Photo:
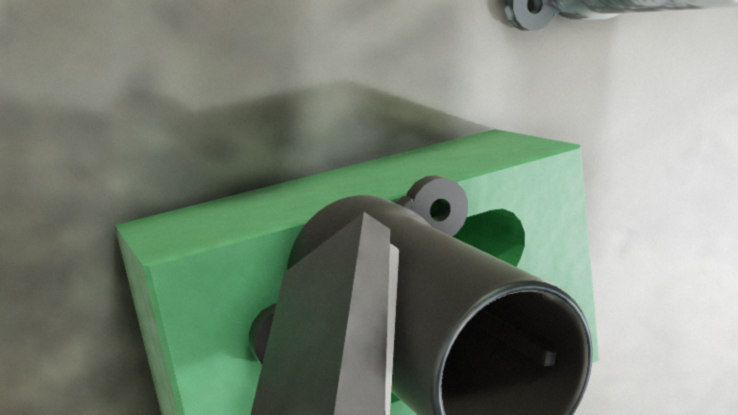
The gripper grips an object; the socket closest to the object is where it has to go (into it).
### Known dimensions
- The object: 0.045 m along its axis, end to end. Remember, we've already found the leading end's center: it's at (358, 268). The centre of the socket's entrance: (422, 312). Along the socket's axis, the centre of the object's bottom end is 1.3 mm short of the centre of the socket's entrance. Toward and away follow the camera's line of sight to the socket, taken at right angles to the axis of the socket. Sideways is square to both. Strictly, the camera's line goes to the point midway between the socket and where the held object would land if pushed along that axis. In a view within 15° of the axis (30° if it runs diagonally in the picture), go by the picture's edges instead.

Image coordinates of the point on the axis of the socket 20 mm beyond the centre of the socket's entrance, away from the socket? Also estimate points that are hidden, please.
(486, 352)

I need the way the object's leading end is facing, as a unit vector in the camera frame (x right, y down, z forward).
[-0.41, -0.20, 0.89]

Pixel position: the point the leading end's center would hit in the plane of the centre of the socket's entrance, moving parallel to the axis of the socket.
(354, 266)

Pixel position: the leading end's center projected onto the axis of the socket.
(426, 314)

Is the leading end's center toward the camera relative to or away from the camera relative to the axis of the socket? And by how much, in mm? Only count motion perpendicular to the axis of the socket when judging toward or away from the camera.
Toward, 16 mm

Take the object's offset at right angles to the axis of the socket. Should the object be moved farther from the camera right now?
Yes

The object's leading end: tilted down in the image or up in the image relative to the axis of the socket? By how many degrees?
Up, 1 degree
